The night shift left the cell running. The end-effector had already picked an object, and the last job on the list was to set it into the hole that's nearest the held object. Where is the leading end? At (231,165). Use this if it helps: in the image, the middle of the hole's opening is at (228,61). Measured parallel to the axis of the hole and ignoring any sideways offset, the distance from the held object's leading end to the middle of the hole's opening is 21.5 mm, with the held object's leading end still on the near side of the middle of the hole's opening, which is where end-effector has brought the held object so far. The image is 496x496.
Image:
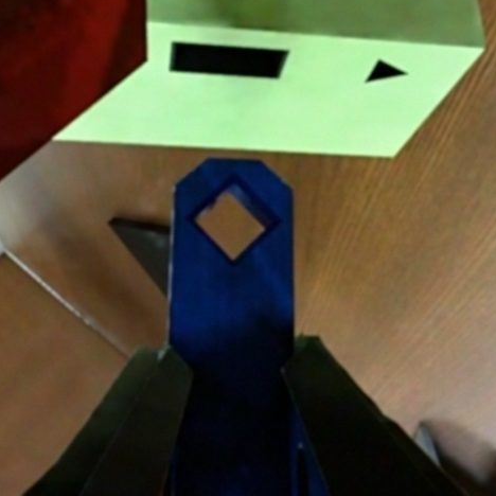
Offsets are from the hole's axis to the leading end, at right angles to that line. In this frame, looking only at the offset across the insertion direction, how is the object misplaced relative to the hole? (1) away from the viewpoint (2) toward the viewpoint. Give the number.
2

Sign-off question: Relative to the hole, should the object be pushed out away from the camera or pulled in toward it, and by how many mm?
Out away from the camera, 3.3 mm

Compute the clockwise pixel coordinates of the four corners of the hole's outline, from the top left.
(176,42), (285,50), (275,78), (173,71)

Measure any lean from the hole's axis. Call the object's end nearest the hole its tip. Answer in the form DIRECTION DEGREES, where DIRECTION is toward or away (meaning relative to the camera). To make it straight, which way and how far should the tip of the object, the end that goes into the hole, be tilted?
away 8

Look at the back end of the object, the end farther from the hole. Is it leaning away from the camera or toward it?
Away

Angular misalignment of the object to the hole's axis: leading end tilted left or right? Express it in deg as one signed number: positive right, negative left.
+1

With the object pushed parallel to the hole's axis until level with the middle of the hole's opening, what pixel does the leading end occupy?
(230,50)

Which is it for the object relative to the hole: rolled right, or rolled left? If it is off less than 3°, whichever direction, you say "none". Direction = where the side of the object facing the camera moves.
none

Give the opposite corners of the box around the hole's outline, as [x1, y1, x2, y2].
[173, 42, 285, 78]

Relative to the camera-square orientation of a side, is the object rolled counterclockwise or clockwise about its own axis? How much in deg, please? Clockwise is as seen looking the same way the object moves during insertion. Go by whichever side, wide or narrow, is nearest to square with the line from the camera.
clockwise, 6°

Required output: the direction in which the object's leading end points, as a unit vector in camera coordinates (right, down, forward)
[0.00, -0.96, 0.29]

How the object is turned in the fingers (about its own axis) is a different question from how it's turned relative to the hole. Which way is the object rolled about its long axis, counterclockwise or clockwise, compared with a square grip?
clockwise
